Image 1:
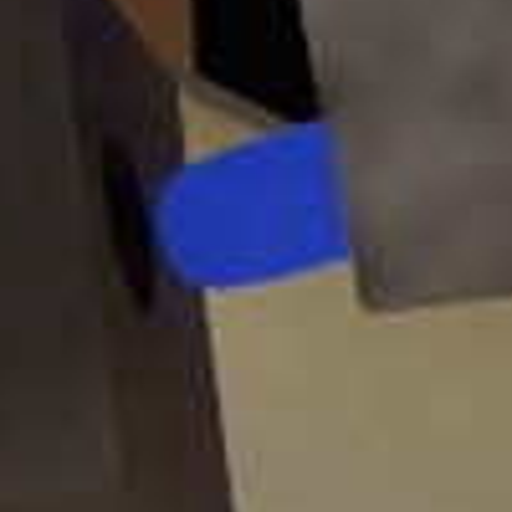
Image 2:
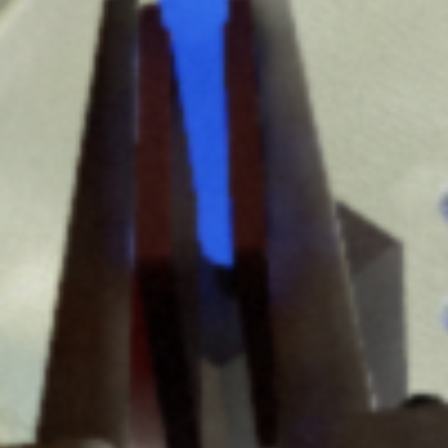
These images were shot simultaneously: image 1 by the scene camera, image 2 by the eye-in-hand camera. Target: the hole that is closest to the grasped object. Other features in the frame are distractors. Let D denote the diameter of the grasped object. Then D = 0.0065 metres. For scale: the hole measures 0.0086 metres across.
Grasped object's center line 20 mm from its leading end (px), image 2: [211, 118]
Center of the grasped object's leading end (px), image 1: [168, 237]
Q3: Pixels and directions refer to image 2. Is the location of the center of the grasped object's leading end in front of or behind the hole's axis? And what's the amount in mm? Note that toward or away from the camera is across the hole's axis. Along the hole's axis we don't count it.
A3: Behind, 2.5 mm
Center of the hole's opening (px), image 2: [252, 273]
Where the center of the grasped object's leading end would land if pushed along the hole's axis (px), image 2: [231, 259]
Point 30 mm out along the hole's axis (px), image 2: [229, 53]
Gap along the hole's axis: 1.0 mm
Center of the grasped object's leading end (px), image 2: [230, 252]
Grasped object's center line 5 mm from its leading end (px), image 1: [271, 207]
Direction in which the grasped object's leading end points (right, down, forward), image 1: [-0.93, 0.23, 0.27]
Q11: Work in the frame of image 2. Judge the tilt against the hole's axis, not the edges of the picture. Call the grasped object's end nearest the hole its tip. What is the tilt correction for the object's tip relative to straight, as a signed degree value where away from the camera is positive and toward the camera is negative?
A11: -3.7°
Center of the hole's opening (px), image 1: [129, 222]
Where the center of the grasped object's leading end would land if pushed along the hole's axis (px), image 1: [147, 242]
